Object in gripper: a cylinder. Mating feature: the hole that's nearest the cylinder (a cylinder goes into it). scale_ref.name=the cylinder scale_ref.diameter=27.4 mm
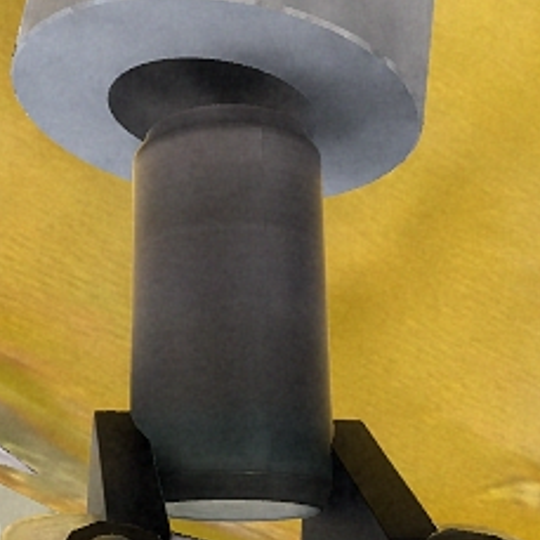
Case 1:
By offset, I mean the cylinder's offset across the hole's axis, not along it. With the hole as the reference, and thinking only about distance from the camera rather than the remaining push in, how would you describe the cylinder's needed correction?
Further from the camera
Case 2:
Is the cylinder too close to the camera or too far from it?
Too close
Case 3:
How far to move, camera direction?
2.5 mm away from the camera.
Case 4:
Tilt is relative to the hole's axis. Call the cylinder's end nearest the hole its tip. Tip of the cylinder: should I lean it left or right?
Right.
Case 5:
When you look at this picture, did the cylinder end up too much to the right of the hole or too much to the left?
right
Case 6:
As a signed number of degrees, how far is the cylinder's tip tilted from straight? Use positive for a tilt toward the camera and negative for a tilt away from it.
+2.7°
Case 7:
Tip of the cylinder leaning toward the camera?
Yes
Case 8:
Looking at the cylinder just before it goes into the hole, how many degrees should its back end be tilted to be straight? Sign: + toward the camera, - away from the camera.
+2.7°
